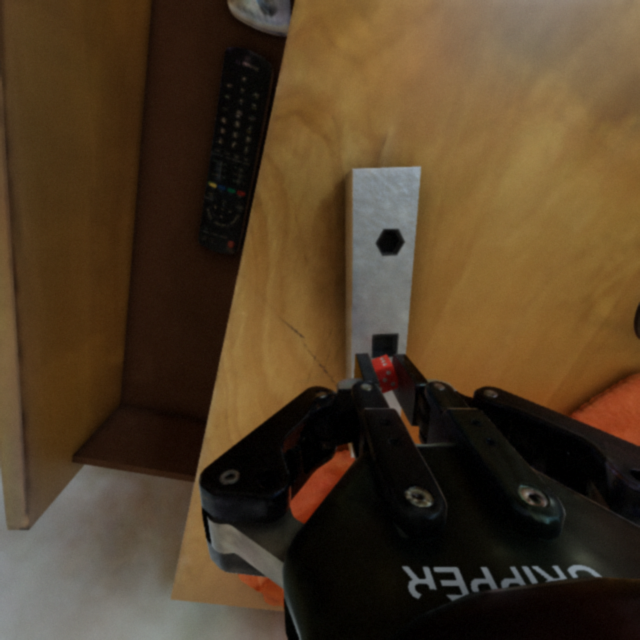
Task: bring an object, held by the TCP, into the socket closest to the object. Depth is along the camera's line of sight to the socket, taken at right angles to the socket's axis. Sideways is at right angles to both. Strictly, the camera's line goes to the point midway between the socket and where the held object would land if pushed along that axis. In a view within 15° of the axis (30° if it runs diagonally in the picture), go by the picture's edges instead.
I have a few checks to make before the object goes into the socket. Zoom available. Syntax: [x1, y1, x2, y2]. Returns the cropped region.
[320, 290, 420, 390]
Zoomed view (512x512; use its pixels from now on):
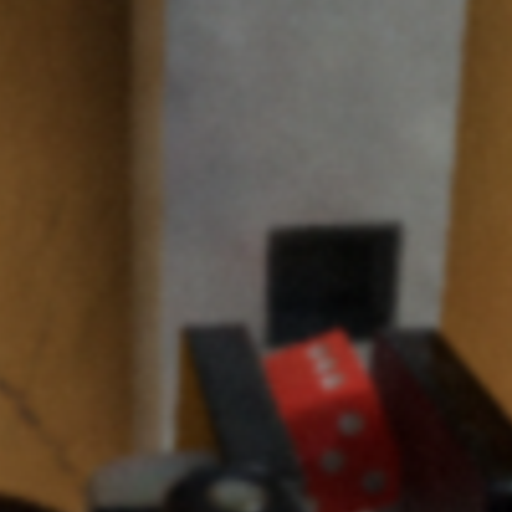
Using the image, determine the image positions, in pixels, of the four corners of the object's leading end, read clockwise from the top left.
[221, 372], [342, 326], [383, 433], [264, 477]
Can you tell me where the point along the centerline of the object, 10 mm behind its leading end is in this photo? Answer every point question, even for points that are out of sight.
[321, 445]
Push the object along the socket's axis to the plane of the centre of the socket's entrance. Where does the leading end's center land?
[263, 319]
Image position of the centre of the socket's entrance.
[332, 286]
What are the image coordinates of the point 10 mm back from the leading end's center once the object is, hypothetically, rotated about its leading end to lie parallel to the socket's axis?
[325, 451]
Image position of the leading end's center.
[302, 403]
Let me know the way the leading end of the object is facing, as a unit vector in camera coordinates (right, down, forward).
[0.00, -0.29, 0.96]
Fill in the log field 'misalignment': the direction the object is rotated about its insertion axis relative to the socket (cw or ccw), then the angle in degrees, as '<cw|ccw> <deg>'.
ccw 21
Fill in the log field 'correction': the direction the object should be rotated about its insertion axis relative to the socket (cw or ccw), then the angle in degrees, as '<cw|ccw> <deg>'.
cw 21
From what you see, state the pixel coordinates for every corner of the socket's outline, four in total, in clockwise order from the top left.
[273, 233], [397, 227], [389, 337], [269, 344]
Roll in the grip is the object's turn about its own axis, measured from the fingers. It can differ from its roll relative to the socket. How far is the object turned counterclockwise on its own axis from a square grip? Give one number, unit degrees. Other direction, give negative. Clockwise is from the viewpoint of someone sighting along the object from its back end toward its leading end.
23
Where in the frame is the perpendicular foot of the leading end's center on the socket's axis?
[380, 366]
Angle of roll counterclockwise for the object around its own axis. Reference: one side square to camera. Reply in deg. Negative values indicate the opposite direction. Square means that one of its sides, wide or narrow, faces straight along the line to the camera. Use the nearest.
-1
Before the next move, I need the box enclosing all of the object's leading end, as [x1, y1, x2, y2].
[221, 326, 383, 477]
